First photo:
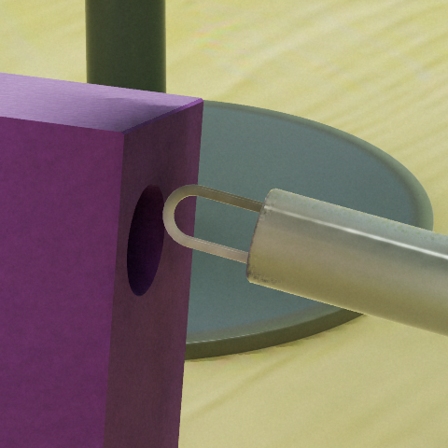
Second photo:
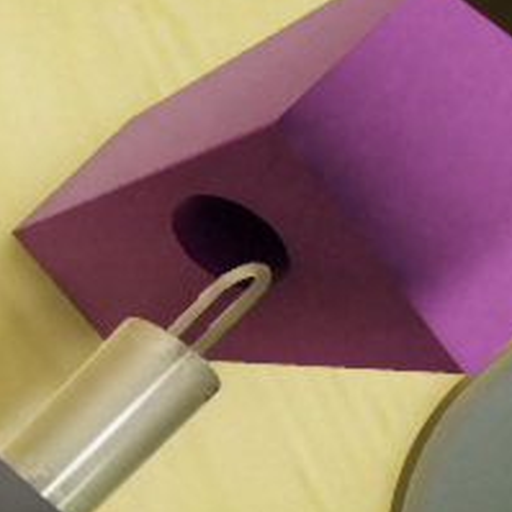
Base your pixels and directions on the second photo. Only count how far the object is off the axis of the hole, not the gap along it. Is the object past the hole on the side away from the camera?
No
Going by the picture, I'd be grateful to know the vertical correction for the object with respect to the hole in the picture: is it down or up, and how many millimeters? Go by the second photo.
Up, 6 mm
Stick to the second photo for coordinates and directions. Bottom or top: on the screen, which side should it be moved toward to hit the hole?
top
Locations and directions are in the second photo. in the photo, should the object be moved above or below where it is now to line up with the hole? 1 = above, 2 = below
1
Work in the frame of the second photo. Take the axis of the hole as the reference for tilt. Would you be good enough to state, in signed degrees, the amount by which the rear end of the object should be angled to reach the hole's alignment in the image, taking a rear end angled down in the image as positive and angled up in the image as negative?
-2°
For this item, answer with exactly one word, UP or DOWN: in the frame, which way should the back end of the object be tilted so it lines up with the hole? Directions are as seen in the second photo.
UP
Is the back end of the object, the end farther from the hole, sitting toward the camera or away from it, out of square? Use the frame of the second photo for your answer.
Away from it
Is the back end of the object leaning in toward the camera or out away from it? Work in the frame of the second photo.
away
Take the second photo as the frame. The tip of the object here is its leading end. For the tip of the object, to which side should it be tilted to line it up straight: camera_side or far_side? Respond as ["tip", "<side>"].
["tip", "far_side"]
